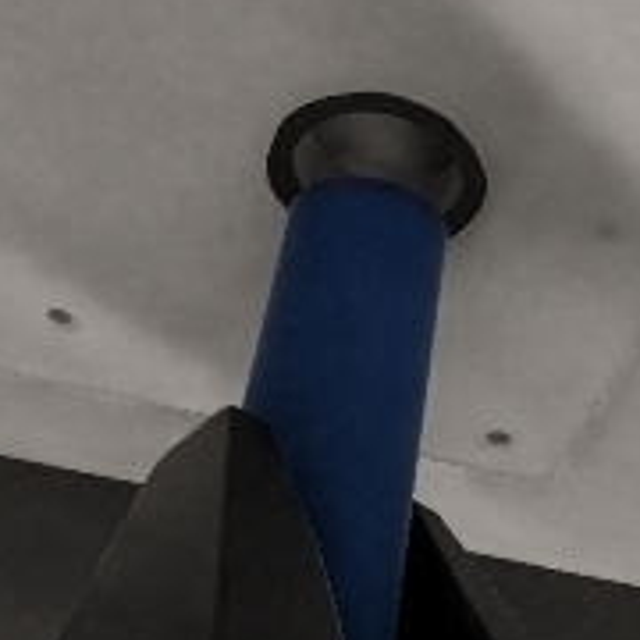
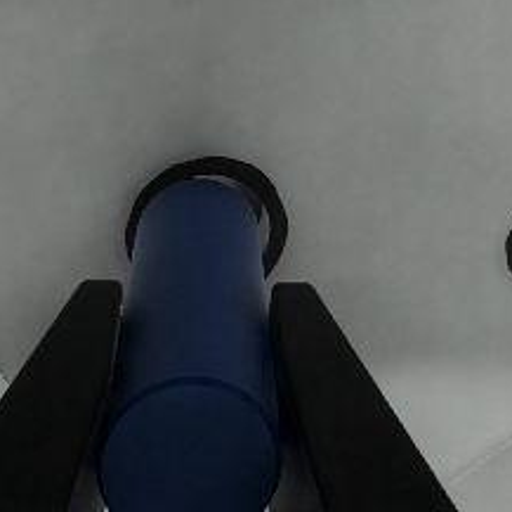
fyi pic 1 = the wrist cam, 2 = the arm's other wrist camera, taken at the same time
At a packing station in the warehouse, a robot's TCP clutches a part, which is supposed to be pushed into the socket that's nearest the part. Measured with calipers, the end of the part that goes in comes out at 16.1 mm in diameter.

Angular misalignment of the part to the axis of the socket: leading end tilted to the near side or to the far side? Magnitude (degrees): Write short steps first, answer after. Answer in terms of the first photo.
If it were straight, the part would be seen about 48° from end-on
It's seen about 54° from end-on
Its tail end leans 54 - 48 = 6° to the far side, so its leading end points to the near side
Answer: near side, 6°
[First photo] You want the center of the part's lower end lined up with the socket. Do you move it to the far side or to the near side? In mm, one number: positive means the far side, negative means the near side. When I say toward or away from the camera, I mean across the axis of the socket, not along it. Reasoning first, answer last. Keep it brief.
The first photo: leading end at (368, 223), socket at (375, 178)
The second photo: leading end at (198, 235), socket at (207, 234)
Let g be the gap along the axis, d the offset away from the first photo's camera, and s the offset to the right in the first photo
s ≈ 0.2 mm
In the first photo it looks 4.5 mm out along the axis: 0.71 g + 0.7 d = 4.5
In the second photo it looks 0.0 mm out along the axis: 0.46 g - 0.81 d + 0.37 s = 0.0
Solving: g = 4.0 mm, d = 2.4 mm
Answer: -2.4
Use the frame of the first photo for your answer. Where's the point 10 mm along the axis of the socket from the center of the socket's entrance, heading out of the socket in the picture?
(359, 253)
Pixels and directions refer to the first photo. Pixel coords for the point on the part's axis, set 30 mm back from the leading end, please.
(314, 510)
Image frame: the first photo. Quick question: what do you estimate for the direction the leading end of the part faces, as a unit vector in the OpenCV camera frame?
[0.16, -0.85, 0.50]
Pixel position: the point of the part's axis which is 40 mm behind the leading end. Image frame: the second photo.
(193, 405)
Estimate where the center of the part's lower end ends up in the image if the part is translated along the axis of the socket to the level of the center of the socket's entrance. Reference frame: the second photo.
(196, 222)
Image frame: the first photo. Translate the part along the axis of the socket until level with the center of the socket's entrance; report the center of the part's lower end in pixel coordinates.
(374, 195)
